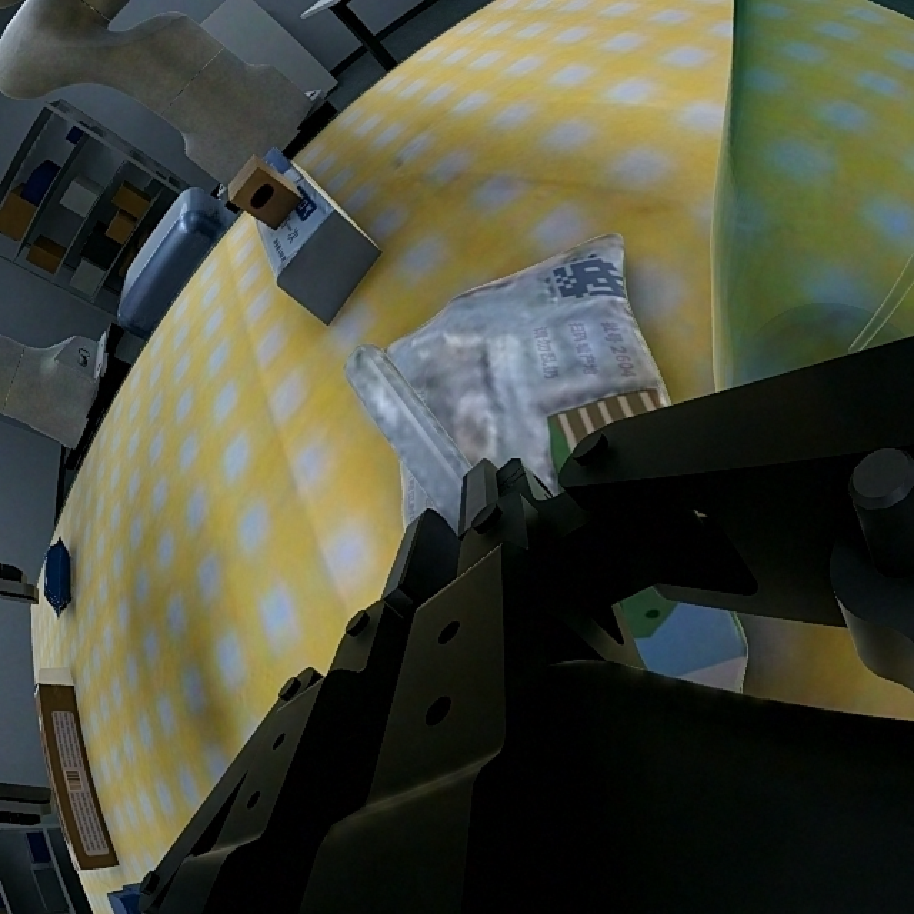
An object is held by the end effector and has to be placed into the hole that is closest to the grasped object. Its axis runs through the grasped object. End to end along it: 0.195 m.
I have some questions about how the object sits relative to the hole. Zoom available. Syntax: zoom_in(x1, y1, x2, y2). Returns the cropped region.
zoom_in(100, 100, 510, 510)
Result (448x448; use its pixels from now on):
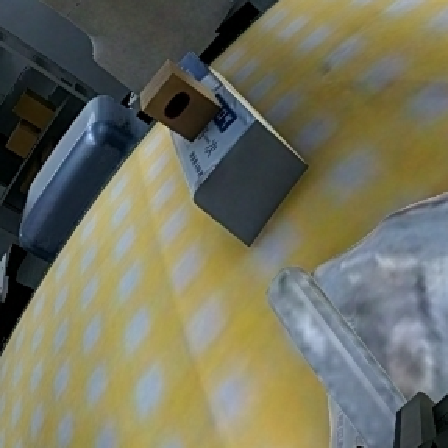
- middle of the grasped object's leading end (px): (279,274)
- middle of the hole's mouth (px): (177,105)
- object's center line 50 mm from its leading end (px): (376,416)
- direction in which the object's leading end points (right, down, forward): [-0.55, -0.77, 0.31]
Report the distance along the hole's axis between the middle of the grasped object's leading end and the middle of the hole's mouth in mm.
Can't tell exactly from this far: probably 160 to 191 mm. A closer look would help.
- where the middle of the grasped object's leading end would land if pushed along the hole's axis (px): (195,97)
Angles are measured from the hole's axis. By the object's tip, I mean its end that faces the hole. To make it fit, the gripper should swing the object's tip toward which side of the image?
Right
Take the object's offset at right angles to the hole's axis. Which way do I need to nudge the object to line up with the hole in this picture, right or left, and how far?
Left, 10.8 mm
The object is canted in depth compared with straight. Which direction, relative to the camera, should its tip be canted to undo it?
Away from the camera
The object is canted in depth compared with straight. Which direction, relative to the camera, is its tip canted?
Toward the camera
